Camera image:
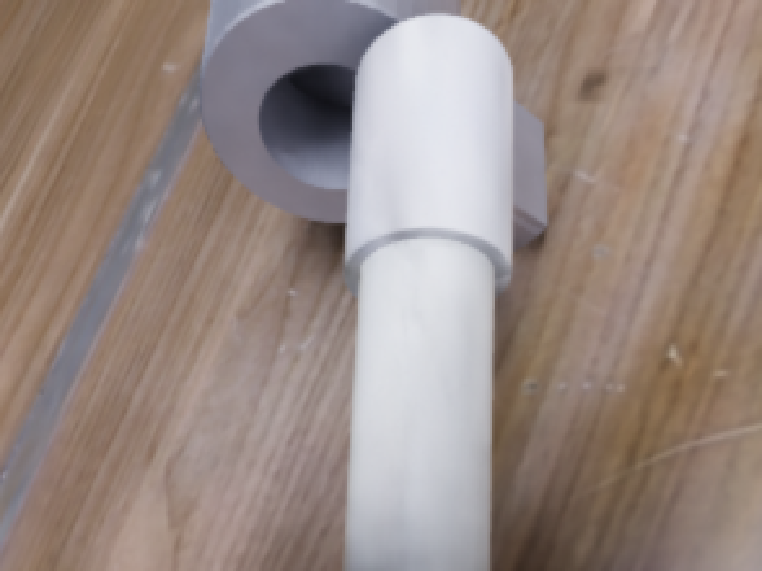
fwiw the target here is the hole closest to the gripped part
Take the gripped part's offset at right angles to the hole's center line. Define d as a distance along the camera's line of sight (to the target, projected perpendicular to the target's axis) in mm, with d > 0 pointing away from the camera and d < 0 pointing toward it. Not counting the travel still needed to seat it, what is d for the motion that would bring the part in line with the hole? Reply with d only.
15.8
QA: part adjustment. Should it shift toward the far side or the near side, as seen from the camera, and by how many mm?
Far side, 15.8 mm
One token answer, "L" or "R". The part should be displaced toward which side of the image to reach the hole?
L
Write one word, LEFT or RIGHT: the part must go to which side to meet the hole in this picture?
LEFT
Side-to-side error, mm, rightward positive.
22.8 mm
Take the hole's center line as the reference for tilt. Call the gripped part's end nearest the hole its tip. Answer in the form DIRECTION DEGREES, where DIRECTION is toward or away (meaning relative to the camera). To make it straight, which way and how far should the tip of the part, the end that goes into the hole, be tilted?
away 4
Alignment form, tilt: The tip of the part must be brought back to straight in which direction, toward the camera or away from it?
The tip must be brought back 4° away from the camera.
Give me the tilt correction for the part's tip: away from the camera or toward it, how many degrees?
Away from the camera, 4°
